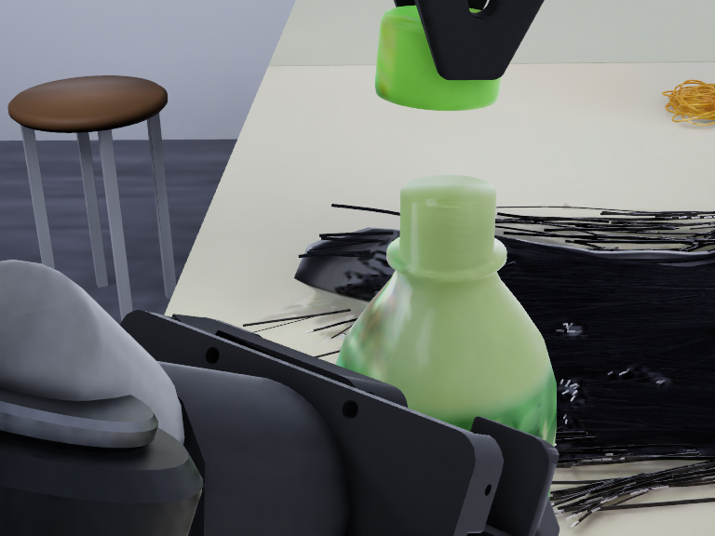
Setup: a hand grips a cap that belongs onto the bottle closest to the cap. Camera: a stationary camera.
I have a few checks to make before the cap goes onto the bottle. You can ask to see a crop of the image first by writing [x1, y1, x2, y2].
[330, 80, 540, 290]
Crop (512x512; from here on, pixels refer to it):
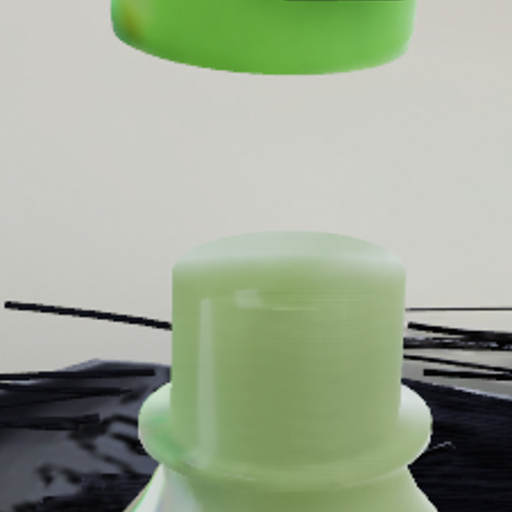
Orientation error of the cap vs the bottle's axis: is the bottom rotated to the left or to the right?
Left
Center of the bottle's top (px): (289,269)
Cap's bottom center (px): (260,34)
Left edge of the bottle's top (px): (170,268)
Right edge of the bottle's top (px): (407,270)
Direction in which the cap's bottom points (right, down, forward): [-0.04, 0.91, 0.41]
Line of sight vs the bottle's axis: 69 degrees
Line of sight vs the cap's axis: 75 degrees
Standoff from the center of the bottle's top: 25.3 mm
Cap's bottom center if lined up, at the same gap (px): (293,31)
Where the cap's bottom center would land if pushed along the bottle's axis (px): (257,272)
